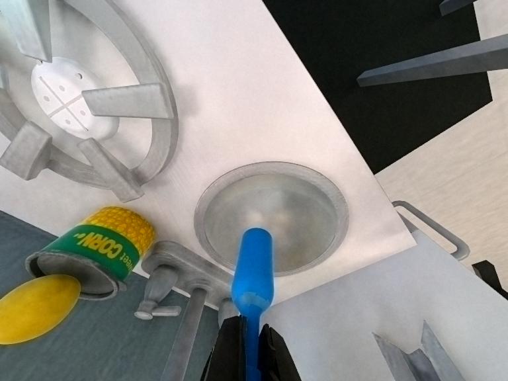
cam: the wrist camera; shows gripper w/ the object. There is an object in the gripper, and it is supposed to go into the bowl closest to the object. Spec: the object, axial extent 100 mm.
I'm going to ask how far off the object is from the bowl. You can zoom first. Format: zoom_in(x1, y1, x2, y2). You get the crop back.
zoom_in(140, 91, 430, 381)
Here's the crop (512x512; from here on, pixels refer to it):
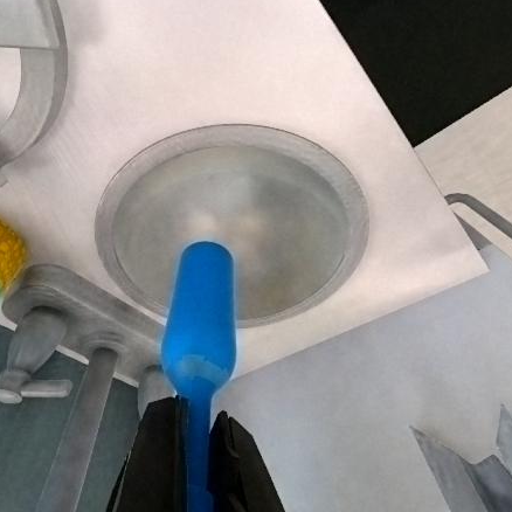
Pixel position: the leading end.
(206, 260)
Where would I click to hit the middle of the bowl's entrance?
(228, 252)
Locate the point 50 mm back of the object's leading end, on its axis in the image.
(199, 343)
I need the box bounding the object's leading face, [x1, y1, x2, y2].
[181, 239, 232, 279]
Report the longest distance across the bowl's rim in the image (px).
237 px
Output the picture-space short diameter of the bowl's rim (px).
174 px
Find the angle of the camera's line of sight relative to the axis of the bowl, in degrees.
46°
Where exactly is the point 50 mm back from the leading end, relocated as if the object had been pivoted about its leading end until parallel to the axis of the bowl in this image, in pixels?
(205, 348)
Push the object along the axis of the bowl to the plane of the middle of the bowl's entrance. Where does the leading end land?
(207, 251)
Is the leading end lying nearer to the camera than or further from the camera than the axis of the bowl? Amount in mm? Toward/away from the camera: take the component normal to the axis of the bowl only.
nearer, 1.2 mm
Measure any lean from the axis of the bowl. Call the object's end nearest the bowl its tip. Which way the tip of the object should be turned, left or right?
It should be turned to the left.
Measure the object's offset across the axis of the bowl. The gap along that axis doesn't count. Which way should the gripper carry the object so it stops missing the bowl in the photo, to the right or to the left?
It should carry it to the right.
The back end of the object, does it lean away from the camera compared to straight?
No
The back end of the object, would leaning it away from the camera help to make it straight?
Yes
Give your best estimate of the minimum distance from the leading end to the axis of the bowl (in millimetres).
13.3 mm
